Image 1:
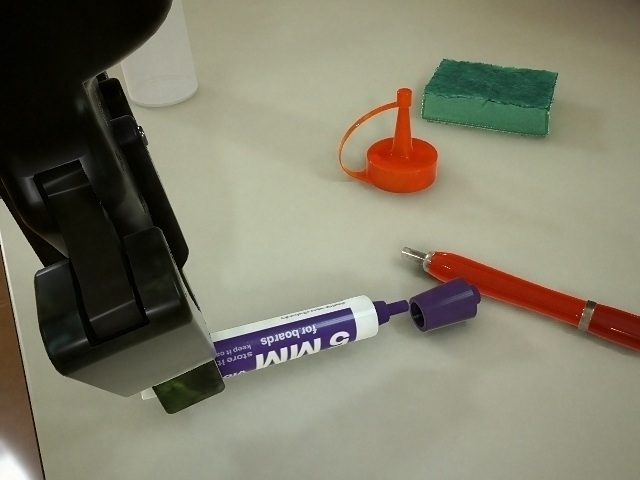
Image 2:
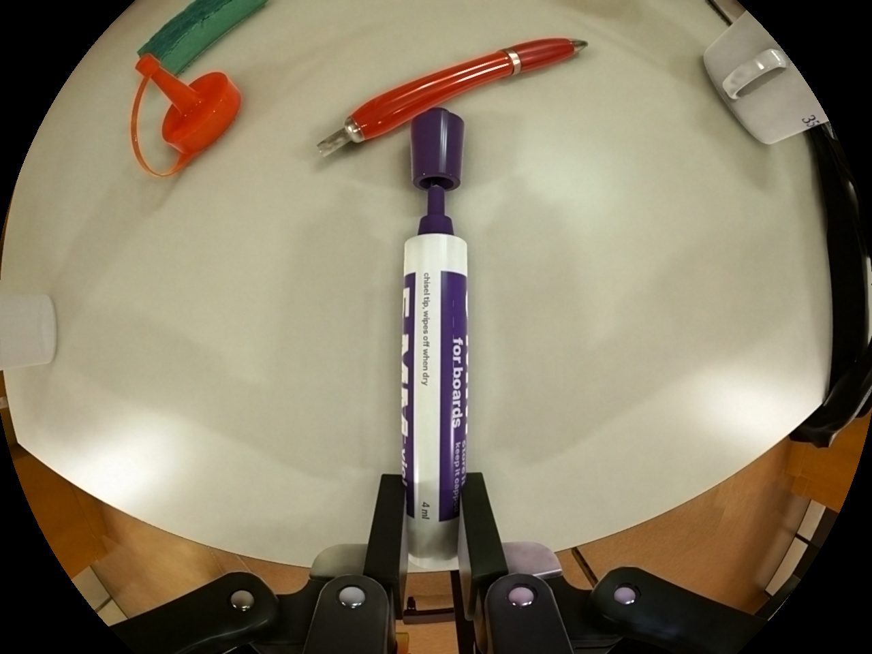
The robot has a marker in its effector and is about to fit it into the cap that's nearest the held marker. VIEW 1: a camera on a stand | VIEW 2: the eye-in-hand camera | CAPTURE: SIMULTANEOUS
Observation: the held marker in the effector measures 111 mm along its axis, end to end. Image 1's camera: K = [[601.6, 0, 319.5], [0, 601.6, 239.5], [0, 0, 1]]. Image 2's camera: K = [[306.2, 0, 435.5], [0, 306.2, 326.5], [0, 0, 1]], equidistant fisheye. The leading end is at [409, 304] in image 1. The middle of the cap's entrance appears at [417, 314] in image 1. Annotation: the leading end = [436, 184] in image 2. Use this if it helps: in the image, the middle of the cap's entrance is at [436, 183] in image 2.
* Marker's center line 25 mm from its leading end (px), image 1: [355, 318]
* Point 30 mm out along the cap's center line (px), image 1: [353, 337]
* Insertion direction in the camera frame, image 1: [0.92, -0.28, 0.27]
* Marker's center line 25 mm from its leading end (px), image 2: [435, 264]
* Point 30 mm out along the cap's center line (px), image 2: [434, 274]
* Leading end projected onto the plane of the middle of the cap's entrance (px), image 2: [436, 173]
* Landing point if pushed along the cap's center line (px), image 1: [417, 301]
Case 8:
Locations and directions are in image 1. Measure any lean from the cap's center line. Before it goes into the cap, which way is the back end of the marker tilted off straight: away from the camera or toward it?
The back end is tilted 5.3° toward the camera.
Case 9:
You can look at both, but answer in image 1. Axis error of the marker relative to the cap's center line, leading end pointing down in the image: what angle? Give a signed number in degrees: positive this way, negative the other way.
3.9
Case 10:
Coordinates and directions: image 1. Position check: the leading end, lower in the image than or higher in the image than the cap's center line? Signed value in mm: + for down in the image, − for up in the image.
-5
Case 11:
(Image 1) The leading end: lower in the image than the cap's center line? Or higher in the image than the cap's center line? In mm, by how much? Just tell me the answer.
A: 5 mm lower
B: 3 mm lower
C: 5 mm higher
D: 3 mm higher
C
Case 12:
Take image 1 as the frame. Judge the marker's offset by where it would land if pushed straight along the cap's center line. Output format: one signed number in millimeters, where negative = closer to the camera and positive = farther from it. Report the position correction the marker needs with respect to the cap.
6
